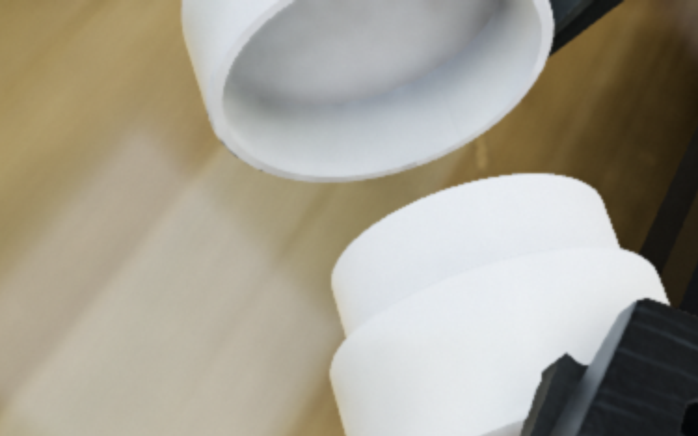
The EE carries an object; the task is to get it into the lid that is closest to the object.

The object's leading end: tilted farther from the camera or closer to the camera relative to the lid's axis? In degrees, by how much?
closer, 1°
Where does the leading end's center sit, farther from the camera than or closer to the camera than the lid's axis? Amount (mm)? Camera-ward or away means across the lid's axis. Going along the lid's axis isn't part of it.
farther, 14.5 mm
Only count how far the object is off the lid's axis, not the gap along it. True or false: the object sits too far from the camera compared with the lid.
True
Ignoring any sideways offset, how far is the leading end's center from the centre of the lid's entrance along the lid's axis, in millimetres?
12.7 mm
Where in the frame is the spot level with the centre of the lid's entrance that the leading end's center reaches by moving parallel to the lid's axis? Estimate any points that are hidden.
(431, 150)
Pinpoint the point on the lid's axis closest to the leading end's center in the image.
(429, 191)
